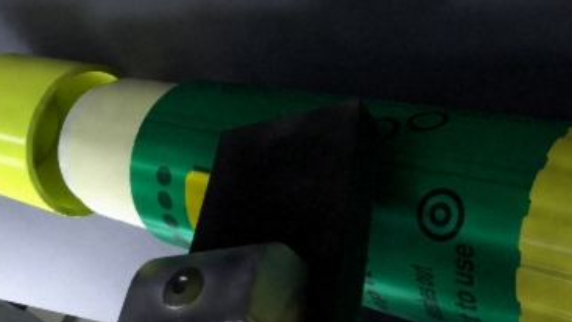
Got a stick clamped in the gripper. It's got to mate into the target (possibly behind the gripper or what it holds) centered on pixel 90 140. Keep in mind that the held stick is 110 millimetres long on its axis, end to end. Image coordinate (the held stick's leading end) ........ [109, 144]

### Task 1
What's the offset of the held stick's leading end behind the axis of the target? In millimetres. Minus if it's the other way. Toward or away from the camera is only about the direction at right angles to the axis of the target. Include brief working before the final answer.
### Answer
Leading end at [109, 144], target at [90, 140]
Gap along the axis ≈ 3.9 mm
Pushed straight in, it lands at [96, 141]
Its miss has a component of 6.5 px away from the viewer
Scale that way ≈ 3.81 px/mm
Offset = 6.5 / 3.81 = 1.7 mm
Answer: 1.7

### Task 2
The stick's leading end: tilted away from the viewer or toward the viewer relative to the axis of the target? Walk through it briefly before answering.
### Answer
If it were straight, the stick would be seen about 43° from end-on
It's seen about 38° from end-on
Its back end leans 43 - 38 = 5° toward the viewer, so its leading end points away from the viewer
Answer: Away

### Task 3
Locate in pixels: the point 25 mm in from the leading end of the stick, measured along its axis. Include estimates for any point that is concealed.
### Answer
[195, 162]

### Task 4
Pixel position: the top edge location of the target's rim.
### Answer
[106, 73]

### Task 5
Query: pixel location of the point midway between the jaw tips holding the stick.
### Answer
[362, 203]

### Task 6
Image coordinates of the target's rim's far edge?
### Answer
[139, 151]

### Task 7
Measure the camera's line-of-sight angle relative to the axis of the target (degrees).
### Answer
41

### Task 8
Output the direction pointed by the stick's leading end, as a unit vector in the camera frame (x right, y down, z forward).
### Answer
[-0.73, -0.08, 0.68]

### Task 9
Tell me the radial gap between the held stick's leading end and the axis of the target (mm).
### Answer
1.7
